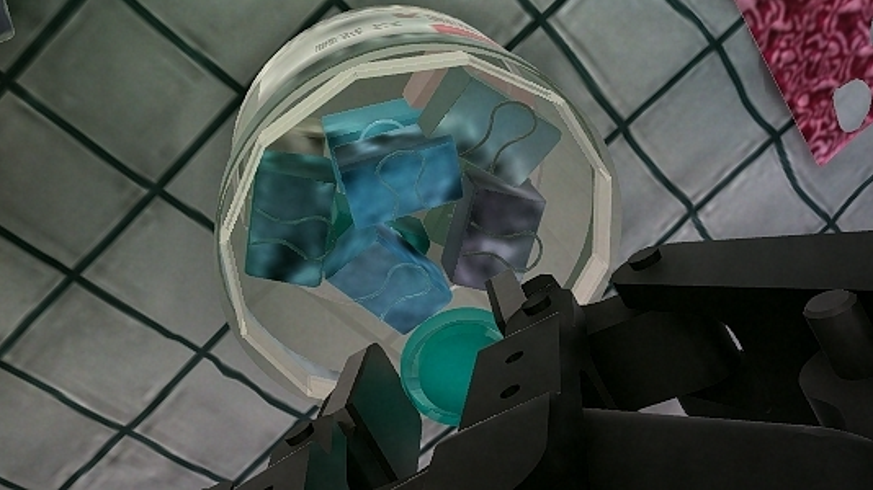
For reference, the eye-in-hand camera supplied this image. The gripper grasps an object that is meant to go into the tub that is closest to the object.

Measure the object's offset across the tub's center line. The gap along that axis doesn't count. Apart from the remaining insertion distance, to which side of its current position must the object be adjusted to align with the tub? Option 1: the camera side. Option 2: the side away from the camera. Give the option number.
1
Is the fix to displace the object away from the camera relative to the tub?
No
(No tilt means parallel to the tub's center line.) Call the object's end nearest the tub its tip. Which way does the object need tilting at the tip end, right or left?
Left
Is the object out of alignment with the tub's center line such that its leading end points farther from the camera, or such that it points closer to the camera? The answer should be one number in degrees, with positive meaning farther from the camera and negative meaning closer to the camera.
8
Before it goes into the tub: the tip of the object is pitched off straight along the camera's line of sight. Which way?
Away from the lens
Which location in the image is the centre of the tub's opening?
(429, 255)
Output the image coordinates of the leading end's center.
(462, 361)
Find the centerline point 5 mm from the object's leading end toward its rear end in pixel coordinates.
(465, 372)
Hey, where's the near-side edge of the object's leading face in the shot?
(440, 309)
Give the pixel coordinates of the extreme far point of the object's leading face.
(482, 409)
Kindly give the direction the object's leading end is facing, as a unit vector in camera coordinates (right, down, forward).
[-0.10, -0.31, 0.94]
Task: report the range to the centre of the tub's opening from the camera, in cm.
16.6 cm
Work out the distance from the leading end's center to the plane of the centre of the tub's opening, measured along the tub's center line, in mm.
14.0
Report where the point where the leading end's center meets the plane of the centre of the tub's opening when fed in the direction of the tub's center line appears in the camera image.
(448, 327)
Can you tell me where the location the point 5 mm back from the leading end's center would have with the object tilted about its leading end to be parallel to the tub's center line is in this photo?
(468, 374)
